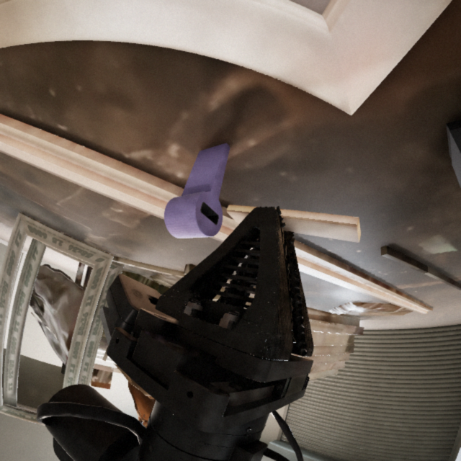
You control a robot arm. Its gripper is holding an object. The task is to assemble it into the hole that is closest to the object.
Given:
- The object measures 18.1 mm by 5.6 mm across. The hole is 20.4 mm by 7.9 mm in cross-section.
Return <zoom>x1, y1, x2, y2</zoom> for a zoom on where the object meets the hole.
<zoom>170, 100, 360, 290</zoom>
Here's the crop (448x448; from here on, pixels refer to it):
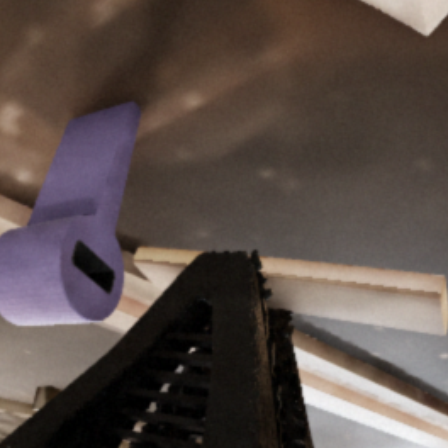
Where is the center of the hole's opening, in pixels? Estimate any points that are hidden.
x=94, y=267
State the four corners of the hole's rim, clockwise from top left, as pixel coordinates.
x=78, y=239, x=114, y=272, x=109, y=294, x=72, y=262
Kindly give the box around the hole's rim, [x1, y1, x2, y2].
[72, 239, 114, 294]
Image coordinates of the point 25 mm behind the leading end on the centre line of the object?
x=227, y=279
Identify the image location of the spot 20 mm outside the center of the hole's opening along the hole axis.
x=150, y=261
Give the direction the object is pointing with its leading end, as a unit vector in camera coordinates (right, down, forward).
[-0.76, -0.13, 0.64]
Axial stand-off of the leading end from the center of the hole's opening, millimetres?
21.6 mm
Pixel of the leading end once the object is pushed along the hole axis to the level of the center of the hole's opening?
x=91, y=277
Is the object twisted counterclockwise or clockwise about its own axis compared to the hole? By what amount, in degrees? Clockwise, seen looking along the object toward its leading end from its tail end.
clockwise, 3°
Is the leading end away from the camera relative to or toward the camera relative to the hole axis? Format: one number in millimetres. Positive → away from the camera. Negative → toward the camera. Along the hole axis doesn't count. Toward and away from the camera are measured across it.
-2.0
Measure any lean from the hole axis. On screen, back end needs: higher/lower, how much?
Higher, 9°
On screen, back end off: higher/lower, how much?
Lower, 9°
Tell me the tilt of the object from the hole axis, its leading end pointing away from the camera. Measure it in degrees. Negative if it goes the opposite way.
+10
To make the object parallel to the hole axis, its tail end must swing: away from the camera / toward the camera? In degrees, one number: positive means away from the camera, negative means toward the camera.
+10
